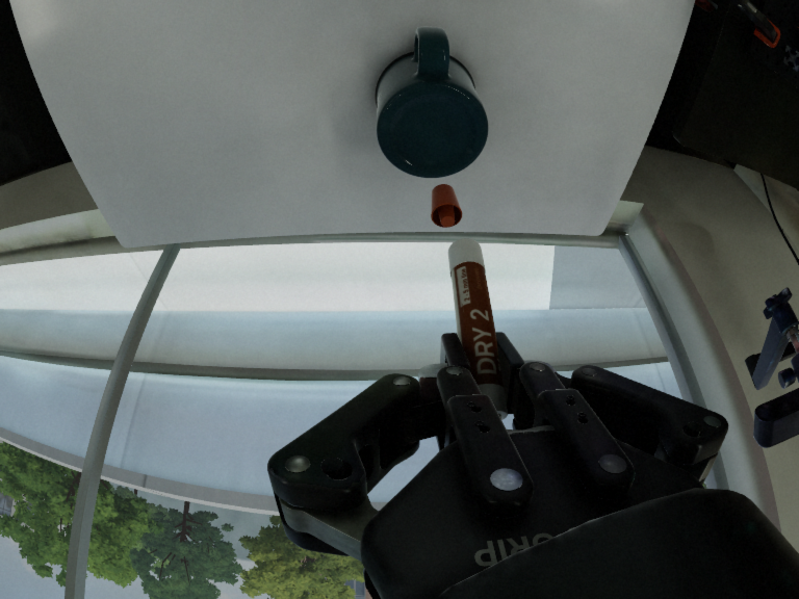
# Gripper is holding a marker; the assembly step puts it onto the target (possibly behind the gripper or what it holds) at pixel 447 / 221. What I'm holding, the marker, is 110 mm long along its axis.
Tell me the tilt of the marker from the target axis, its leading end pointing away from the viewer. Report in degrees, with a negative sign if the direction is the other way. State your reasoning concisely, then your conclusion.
If it were straight, the marker would be seen about 46° from end-on
It's seen about 45° from end-on
Its tail end leans 46 - 45 = 1° toward the viewer, so its leading end points away from the viewer
Answer: 1
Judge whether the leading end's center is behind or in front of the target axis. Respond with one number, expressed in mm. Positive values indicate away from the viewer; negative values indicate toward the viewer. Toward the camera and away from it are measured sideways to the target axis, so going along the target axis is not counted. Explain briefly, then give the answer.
Leading end at [464, 249], target at [447, 221]
Gap along the axis ≈ 28.5 mm
Pushed straight on, it lands at [457, 215]
Its miss has a component of 5.1 px toward the viewer
Scale that way ≈ 1.29 px/mm
Offset = 5.1 / 1.29 = 4.0 mm
Answer: -4.0
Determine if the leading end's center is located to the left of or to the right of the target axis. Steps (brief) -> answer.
Leading end at [464, 249], target at [447, 221]
Gap along the axis ≈ 28.5 mm
Pushed straight on, it lands at [457, 215]
Its miss has a component of 11.0 px to the right
Scale that way ≈ 1.71 px/mm
Offset = 11.0 / 1.71 = 6.4 mm
Answer: right
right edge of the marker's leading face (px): [481, 247]
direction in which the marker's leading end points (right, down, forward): [0.00, -0.79, 0.61]
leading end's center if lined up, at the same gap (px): [453, 256]
